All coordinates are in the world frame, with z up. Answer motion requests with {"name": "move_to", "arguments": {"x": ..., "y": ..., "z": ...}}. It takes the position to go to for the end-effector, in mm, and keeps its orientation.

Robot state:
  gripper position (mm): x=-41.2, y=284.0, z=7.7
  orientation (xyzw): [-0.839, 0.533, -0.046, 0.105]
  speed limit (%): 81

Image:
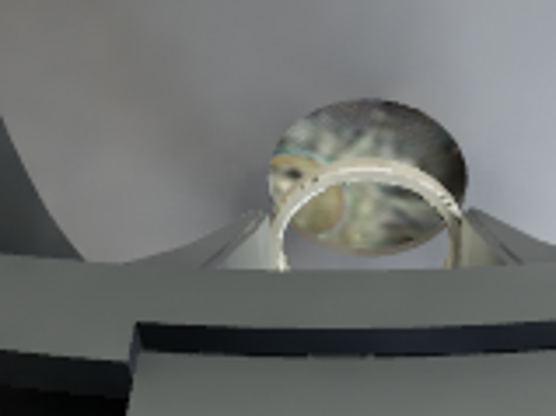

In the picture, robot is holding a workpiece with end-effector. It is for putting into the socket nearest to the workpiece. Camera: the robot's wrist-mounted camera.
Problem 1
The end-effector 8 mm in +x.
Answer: {"name": "move_to", "arguments": {"x": -33.2, "y": 284.0, "z": 7.7}}

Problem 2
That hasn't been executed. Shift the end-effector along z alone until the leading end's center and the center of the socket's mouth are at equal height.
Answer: {"name": "move_to", "arguments": {"x": -41.2, "y": 284.0, "z": 2.8}}
